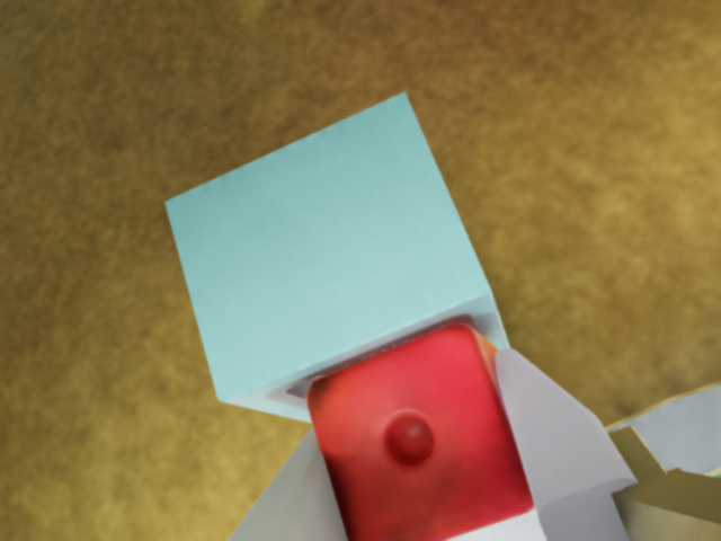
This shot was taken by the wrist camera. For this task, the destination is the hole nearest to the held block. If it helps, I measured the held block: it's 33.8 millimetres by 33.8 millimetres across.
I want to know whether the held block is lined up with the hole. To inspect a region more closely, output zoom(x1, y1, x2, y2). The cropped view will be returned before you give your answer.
zoom(200, 171, 570, 541)
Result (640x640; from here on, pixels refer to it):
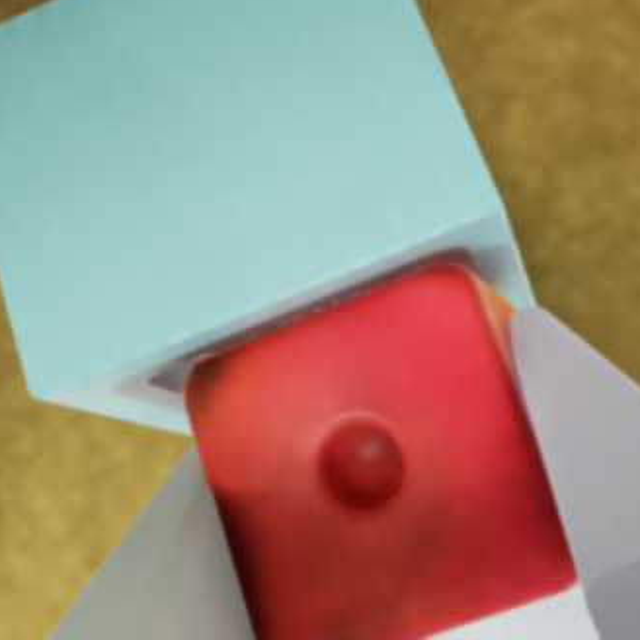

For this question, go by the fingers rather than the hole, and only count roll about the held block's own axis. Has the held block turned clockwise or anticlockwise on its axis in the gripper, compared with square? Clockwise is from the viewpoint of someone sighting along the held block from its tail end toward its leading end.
anticlockwise

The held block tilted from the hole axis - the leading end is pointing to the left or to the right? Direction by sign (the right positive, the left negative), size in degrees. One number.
1

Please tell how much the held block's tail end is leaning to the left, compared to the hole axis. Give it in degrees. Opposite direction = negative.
1

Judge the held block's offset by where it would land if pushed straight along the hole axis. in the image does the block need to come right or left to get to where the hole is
left

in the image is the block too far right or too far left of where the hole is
too far right

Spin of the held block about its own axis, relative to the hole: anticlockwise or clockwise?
anticlockwise

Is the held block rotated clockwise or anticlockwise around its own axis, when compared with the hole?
anticlockwise

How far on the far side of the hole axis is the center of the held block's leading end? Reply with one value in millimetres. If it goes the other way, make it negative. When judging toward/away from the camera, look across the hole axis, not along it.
-4.6

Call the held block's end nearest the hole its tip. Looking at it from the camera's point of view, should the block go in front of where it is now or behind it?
behind

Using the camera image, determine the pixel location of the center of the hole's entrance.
(321, 344)

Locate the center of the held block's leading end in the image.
(353, 328)

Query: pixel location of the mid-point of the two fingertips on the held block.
(394, 437)

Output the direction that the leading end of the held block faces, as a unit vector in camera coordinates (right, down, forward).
[-0.30, -0.89, 0.35]

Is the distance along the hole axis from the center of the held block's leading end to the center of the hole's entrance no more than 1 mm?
yes

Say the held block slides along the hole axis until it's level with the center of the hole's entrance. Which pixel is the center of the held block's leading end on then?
(351, 324)

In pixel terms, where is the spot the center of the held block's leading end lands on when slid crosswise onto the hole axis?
(322, 348)

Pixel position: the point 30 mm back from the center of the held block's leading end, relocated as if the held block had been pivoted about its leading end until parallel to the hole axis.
(449, 587)

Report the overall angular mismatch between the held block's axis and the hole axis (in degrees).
1 deg
